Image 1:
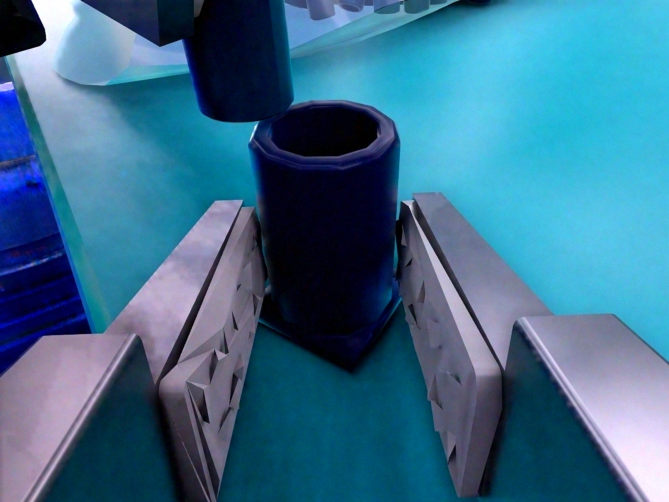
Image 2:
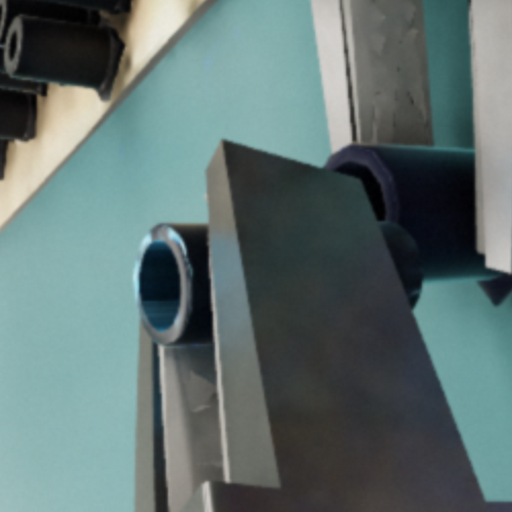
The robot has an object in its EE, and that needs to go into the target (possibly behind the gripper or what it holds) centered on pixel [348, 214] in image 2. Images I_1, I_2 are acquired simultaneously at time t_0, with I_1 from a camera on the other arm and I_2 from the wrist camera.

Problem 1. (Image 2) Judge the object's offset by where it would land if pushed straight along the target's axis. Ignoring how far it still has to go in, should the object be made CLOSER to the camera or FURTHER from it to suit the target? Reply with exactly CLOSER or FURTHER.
FURTHER
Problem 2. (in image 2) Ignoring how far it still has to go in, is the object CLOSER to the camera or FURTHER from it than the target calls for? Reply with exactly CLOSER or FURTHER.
CLOSER
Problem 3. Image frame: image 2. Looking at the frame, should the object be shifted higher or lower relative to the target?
Higher
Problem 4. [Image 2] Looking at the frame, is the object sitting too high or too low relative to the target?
Too low
